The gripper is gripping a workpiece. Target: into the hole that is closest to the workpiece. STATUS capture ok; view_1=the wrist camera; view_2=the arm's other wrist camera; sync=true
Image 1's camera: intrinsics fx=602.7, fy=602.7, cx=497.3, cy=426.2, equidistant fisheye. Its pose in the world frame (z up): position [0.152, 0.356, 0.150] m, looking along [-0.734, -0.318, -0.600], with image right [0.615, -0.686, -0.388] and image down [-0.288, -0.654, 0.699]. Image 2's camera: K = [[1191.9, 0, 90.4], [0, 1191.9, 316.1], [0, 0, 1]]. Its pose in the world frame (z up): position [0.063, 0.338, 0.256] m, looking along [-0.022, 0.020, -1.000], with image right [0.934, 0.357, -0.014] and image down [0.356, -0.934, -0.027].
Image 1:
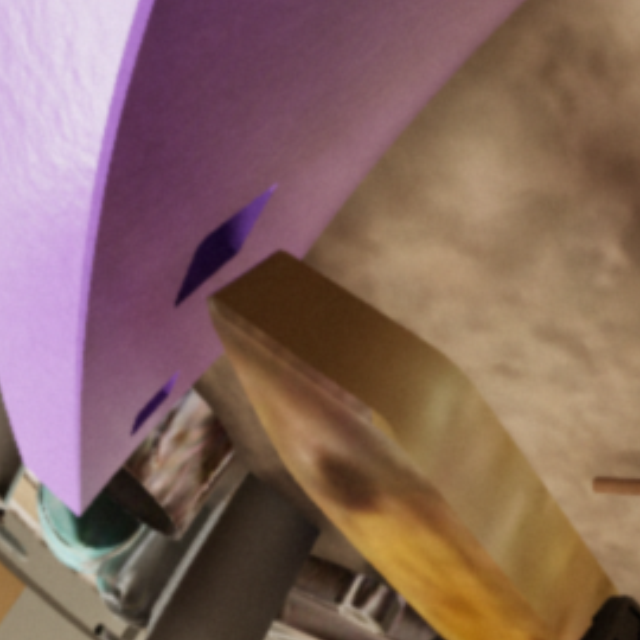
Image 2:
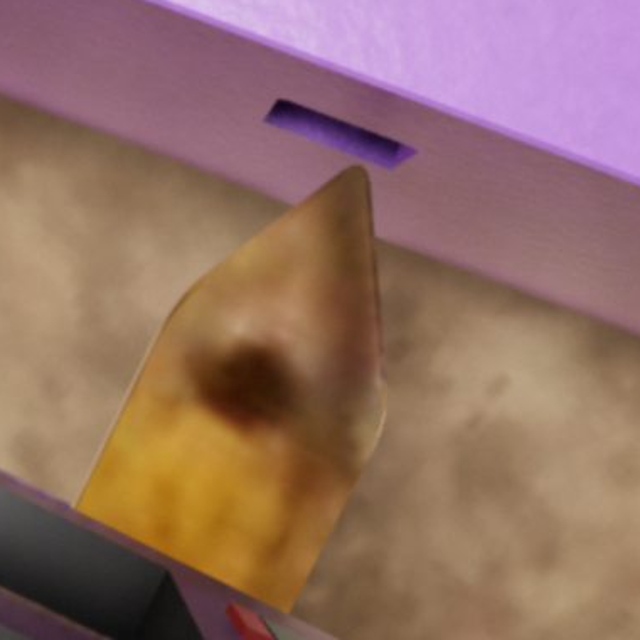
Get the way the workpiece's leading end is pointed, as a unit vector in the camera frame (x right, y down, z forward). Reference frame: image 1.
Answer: [-0.58, -0.76, -0.31]
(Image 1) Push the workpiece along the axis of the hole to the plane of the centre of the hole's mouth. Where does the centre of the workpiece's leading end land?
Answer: [213, 247]
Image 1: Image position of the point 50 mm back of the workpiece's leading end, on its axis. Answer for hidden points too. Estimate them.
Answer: [465, 546]
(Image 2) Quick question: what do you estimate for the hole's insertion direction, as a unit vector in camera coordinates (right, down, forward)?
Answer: [0.36, -0.93, 0.02]
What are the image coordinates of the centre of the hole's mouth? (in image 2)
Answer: [337, 135]
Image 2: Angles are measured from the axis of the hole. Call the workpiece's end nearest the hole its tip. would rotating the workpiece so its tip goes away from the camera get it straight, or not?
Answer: no
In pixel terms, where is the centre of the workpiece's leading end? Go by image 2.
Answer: [349, 178]
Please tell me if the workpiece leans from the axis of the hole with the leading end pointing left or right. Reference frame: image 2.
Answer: Right
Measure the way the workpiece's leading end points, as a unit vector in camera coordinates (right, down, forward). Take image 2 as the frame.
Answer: [0.44, -0.89, 0.14]
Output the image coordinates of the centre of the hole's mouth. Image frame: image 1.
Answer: [221, 248]
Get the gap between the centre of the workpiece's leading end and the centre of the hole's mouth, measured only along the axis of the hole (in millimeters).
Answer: 5 mm
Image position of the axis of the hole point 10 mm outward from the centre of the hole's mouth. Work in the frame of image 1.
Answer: [271, 295]
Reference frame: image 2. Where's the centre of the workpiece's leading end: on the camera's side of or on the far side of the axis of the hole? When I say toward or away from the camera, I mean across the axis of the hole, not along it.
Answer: Camera's side
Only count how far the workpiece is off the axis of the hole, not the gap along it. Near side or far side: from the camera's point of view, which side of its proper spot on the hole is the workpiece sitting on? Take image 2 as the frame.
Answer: Near side
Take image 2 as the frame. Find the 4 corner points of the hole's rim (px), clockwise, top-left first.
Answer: [279, 97], [421, 150], [390, 169], [262, 121]
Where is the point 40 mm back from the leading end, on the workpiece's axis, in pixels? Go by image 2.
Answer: [215, 464]
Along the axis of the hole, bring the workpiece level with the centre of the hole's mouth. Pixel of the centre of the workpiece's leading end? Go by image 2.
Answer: [363, 139]
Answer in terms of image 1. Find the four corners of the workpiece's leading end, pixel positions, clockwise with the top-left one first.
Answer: [207, 293], [281, 244], [271, 256], [199, 304]
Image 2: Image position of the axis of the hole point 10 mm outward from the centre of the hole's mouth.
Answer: [310, 207]
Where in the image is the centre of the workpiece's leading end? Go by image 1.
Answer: [241, 273]
